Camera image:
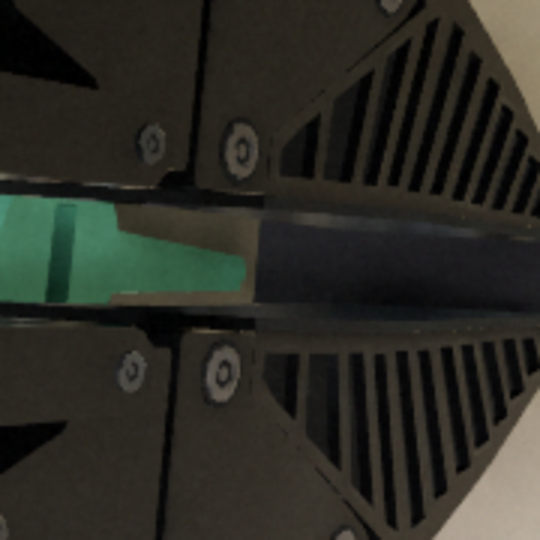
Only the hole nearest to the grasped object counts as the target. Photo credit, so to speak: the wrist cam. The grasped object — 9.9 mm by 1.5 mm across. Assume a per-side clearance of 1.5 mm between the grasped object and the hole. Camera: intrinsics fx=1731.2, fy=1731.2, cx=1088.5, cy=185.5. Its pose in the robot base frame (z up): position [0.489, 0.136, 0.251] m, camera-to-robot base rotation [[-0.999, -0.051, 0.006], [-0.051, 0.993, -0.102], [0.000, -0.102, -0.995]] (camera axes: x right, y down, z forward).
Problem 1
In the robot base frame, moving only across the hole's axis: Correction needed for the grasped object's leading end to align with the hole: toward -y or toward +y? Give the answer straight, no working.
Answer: +y
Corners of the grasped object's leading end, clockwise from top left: [259, 219], [264, 219], [257, 302], [252, 302]
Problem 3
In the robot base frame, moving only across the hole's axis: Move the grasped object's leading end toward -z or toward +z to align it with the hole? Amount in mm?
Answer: 0.5 mm -z
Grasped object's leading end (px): [258, 261]
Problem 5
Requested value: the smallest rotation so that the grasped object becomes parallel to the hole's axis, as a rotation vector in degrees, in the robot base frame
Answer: [0, 6, 0]
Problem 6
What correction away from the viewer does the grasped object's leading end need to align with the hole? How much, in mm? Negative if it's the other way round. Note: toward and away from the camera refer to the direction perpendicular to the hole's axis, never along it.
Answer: 0.5
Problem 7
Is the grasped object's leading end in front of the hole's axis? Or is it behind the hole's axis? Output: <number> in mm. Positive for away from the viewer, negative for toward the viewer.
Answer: -0.5
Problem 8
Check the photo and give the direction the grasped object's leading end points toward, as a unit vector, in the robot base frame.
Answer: [0.99, 0.00, 0.10]
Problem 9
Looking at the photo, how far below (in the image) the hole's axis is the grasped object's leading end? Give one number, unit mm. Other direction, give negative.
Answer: -0.7
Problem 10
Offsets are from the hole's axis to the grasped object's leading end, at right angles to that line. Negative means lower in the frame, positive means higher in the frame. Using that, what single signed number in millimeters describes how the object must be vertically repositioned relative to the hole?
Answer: -0.7 mm
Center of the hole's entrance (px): [61, 256]
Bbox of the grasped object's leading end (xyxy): [252, 219, 264, 302]
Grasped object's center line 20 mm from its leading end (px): [431, 271]
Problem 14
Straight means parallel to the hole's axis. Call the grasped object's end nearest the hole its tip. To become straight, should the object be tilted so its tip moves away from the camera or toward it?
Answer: It should be tilted so its tip moves away from the camera.
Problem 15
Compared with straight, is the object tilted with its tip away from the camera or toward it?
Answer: It's tilted with its tip toward the camera.
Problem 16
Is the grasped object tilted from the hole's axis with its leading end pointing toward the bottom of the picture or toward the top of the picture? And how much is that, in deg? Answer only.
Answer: 0°
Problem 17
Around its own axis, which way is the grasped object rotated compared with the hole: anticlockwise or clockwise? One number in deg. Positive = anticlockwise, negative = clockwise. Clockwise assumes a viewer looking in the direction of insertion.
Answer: 3
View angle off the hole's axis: 59°
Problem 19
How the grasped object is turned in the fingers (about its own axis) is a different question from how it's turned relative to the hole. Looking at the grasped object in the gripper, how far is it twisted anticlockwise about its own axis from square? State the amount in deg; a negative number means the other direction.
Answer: 1
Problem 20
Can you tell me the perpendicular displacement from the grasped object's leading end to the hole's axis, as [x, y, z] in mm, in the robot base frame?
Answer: [0.0, 0.6, -0.5]
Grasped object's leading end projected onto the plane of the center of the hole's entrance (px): [59, 250]
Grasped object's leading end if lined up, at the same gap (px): [259, 266]
